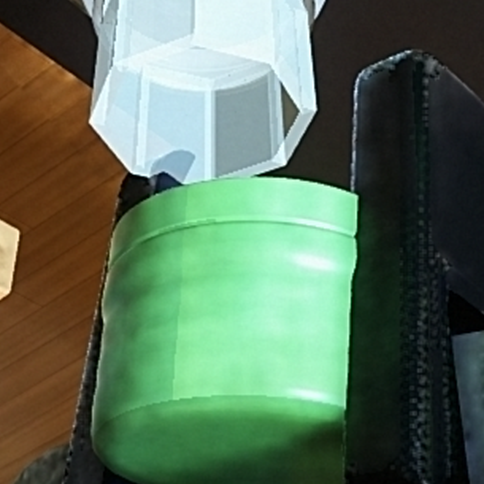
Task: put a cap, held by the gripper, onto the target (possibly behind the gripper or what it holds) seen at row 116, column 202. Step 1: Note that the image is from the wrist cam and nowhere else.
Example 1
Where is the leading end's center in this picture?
(262, 251)

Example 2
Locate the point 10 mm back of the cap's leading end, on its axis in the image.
(258, 367)

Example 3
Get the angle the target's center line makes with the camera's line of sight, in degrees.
47

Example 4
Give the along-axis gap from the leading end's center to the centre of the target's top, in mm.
12.2

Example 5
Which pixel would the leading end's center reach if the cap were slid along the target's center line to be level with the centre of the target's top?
(258, 143)

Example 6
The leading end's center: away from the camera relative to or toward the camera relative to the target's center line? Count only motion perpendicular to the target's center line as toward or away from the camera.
away

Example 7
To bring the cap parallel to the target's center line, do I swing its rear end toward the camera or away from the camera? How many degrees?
10 degrees toward
